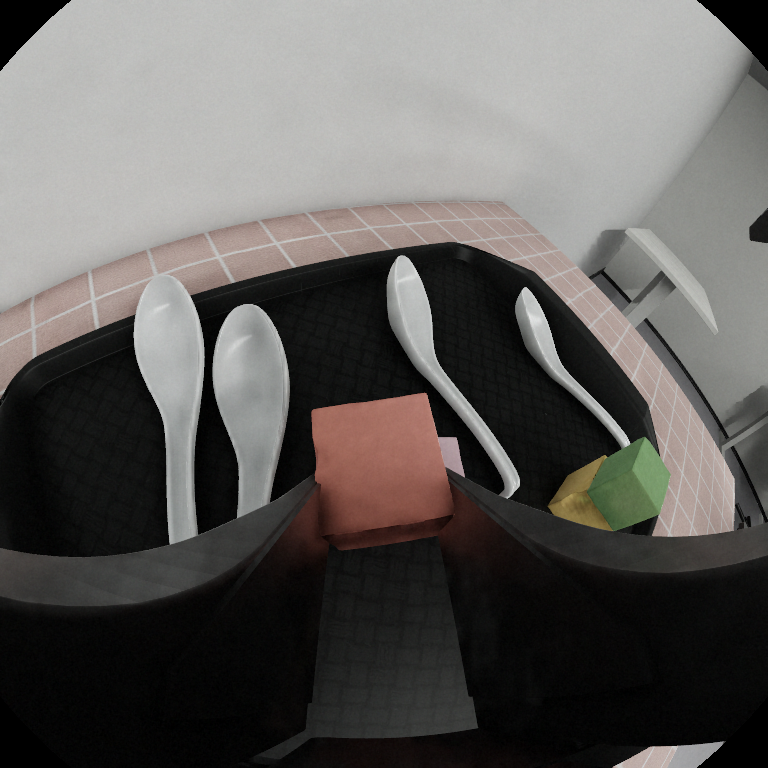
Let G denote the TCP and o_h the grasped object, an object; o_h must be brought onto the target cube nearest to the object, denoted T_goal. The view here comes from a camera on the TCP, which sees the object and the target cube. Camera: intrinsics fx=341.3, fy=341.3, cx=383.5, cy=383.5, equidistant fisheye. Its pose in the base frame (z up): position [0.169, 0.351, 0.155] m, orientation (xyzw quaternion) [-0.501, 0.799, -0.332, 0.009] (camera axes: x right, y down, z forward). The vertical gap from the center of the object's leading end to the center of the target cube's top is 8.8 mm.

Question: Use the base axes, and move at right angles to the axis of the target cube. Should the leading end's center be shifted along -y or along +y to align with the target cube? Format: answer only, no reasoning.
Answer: -y
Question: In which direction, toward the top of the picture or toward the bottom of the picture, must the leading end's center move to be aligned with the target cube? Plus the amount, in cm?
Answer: up, 1.23 cm
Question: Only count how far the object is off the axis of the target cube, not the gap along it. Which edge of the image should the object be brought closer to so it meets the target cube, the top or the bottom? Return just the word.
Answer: top
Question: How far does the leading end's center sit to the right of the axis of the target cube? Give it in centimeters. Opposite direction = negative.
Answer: -2.23
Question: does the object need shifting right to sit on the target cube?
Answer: yes
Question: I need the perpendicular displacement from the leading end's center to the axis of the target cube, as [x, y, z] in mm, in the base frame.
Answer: [-1.2, -25.5, 0.0]
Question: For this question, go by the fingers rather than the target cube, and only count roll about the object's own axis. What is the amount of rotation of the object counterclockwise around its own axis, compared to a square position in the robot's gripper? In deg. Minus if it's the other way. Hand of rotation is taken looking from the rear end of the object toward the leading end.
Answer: 7
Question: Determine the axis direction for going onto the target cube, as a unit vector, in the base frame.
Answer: [0.00, 0.00, -1.00]
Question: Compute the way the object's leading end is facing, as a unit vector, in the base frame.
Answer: [-0.18, -0.30, -0.94]
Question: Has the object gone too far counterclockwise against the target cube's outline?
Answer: Yes
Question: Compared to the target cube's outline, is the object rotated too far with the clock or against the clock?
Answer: against
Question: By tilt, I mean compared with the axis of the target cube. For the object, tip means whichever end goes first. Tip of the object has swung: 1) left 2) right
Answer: 2
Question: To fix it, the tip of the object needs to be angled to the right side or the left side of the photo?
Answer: It needs to be angled to the left side.
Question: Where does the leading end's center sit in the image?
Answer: (381, 492)
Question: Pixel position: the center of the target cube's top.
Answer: (428, 473)
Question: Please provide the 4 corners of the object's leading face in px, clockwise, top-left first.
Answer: (328, 451), (419, 437), (441, 535), (339, 551)
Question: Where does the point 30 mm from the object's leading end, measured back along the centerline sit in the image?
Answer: (377, 460)
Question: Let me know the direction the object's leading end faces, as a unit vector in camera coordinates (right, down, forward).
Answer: [0.03, 0.56, 0.83]
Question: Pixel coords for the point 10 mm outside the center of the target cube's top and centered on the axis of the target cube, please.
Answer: (439, 464)
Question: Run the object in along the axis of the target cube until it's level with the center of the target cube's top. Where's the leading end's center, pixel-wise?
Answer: (374, 498)
